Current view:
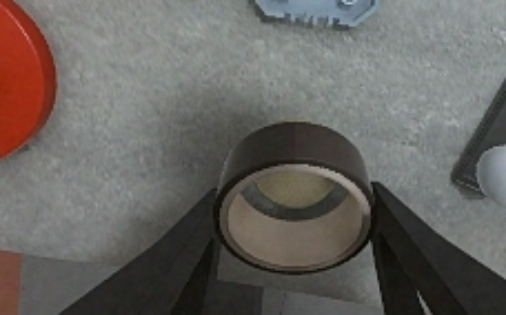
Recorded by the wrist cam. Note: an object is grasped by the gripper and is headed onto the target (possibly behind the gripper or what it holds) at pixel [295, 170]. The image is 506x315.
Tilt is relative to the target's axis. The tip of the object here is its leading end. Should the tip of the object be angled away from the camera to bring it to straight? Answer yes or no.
yes
